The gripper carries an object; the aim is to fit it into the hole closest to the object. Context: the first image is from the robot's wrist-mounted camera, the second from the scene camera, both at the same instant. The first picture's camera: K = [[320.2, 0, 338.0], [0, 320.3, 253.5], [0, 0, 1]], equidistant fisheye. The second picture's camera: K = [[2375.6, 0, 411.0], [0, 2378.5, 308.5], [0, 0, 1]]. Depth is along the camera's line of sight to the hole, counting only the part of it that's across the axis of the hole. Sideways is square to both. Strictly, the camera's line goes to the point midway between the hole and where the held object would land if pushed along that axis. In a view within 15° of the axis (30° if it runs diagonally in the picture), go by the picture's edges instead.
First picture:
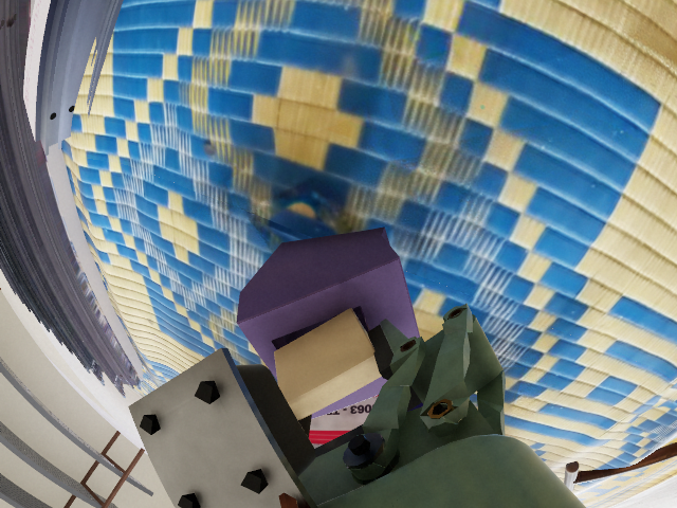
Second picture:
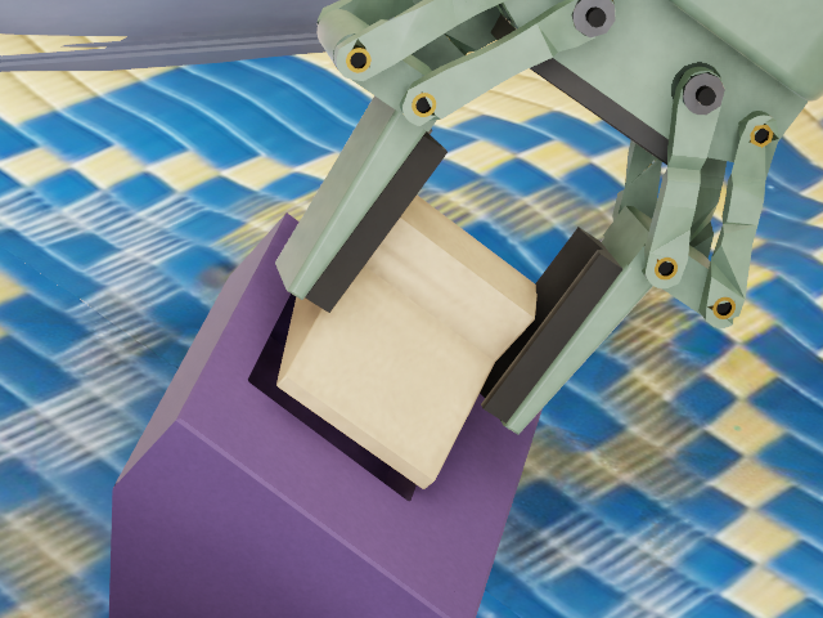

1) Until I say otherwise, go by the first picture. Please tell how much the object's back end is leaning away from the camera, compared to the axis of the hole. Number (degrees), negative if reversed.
-3
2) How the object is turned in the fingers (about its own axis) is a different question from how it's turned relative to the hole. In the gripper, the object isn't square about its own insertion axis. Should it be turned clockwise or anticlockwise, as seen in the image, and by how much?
anticlockwise, 4°
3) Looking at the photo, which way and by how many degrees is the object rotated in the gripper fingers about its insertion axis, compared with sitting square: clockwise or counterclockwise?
clockwise, 4°
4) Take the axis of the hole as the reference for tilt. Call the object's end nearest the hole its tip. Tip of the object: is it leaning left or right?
Left.
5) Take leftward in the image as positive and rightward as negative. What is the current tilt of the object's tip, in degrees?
3°
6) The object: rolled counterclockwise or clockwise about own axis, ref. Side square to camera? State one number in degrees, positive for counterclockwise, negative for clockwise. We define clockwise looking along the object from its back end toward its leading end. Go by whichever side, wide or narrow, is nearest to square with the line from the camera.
14
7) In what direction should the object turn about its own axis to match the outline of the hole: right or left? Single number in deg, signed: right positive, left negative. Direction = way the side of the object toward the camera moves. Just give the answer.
8
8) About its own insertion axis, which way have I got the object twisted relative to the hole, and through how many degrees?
Counterclockwise, through 8 degrees.
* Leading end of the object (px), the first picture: (332, 358)
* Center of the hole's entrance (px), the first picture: (331, 355)
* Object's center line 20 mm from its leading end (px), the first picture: (341, 382)
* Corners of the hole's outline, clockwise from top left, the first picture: (270, 340), (360, 305), (383, 365), (307, 394)
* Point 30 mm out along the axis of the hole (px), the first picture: (342, 394)
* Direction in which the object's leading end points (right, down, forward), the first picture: [-0.24, -0.36, 0.90]
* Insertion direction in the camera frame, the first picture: [-0.20, -0.42, 0.89]
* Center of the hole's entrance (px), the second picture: (354, 383)
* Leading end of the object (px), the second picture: (361, 378)
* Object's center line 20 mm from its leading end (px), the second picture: (412, 333)
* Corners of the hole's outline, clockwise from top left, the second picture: (302, 271), (453, 386), (410, 502), (247, 380)
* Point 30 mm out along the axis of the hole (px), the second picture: (423, 314)
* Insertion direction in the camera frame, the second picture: [-0.58, 0.59, 0.56]
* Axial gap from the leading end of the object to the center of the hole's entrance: 3 mm
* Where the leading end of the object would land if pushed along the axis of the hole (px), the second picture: (355, 384)
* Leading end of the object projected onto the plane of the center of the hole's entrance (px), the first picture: (332, 355)
